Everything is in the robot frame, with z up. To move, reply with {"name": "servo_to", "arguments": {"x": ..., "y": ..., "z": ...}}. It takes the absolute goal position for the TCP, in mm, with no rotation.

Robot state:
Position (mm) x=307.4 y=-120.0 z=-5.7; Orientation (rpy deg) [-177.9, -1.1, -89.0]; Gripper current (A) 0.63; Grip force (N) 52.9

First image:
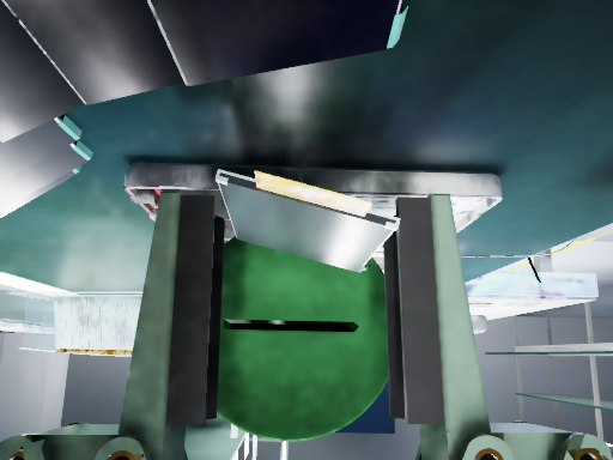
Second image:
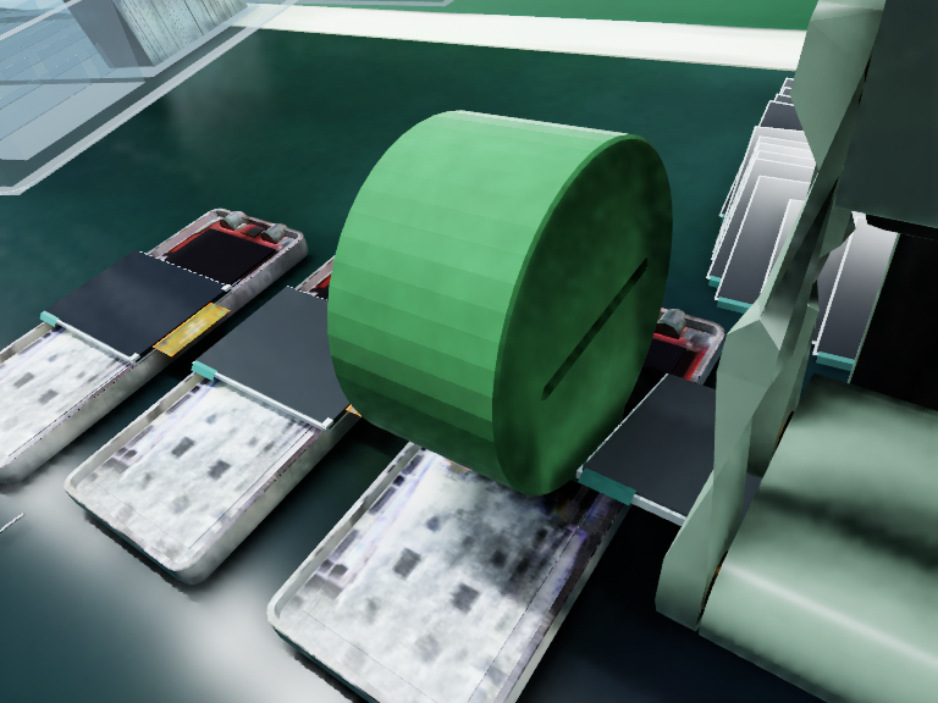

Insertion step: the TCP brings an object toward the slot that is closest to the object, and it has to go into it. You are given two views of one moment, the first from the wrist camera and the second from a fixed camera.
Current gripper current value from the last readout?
0.63 A

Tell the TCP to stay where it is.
{"name": "servo_to", "arguments": {"x": 307.4, "y": -120.0, "z": -5.7}}
